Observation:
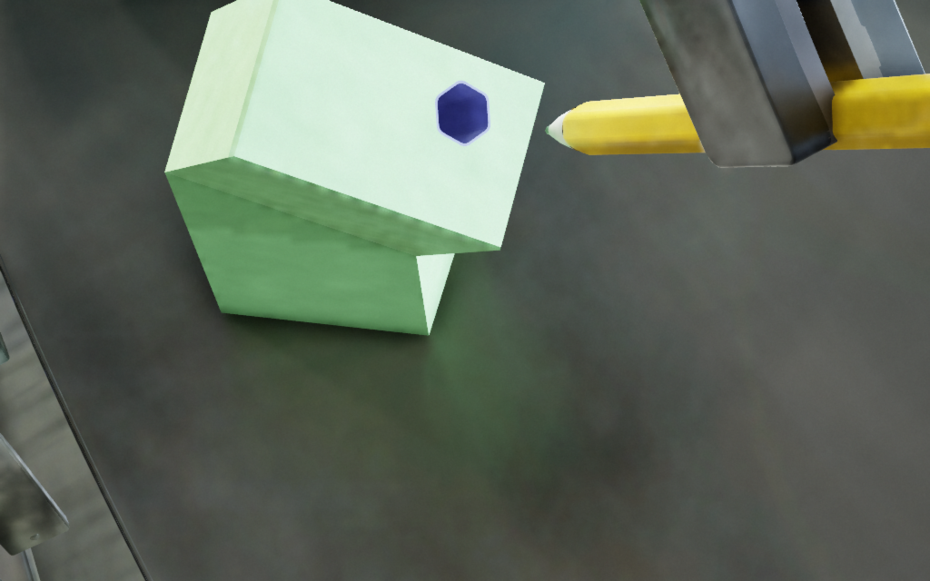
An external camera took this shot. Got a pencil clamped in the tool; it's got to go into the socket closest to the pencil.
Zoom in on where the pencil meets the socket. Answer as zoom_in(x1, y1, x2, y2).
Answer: zoom_in(360, 0, 650, 290)
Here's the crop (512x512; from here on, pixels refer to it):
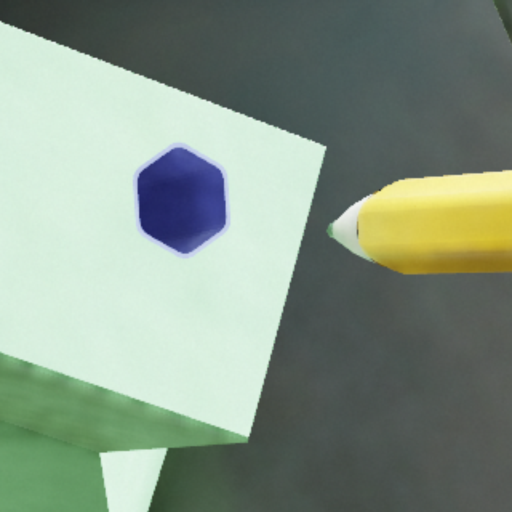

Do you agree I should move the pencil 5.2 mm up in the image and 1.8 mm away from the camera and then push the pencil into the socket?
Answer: Not yet. Tilt the pencil's rear end 3° up in the image and 5° away from the camera, pivoting on its leading end. Then make that move, and push it straight in.

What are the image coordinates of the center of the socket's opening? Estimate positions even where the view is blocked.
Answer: (182, 200)

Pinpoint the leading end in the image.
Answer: (330, 230)

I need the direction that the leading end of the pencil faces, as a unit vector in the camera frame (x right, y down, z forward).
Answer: [-0.35, -0.06, 0.94]

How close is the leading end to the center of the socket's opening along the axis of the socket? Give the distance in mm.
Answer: 31.7 mm

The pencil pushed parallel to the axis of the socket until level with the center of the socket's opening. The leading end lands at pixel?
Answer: (175, 259)

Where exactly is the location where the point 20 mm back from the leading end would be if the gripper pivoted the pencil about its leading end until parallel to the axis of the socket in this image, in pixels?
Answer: (443, 209)
